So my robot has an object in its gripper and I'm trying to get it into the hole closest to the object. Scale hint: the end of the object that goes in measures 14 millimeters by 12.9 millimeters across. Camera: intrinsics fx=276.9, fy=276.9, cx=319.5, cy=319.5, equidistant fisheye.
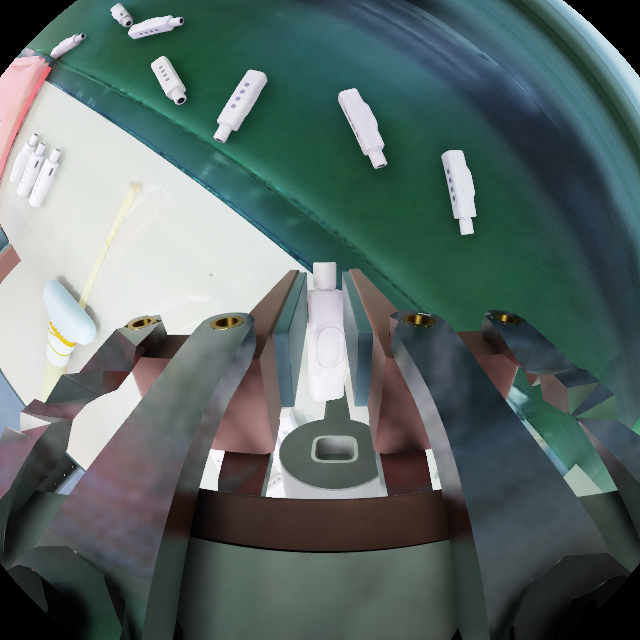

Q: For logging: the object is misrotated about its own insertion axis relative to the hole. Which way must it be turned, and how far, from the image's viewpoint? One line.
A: clockwise 17 degrees
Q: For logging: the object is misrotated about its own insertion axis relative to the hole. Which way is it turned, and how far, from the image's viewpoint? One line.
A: counterclockwise 17 degrees
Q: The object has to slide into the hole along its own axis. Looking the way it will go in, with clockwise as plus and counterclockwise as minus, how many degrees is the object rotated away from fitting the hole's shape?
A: -17°
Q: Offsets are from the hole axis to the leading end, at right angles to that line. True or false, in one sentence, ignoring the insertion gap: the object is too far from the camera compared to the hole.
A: True, it is too far from the camera.
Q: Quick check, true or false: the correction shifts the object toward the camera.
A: True
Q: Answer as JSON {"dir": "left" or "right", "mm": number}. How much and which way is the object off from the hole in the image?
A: {"dir": "left", "mm": 3.7}
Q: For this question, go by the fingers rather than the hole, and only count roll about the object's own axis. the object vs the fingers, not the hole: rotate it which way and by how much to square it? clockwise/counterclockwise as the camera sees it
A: clockwise, 15°
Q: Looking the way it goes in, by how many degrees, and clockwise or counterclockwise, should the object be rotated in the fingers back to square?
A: It should be rotated 15° clockwise back to square.
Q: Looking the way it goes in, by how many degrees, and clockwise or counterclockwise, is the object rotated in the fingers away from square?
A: It's rotated 15° counterclockwise away from square.
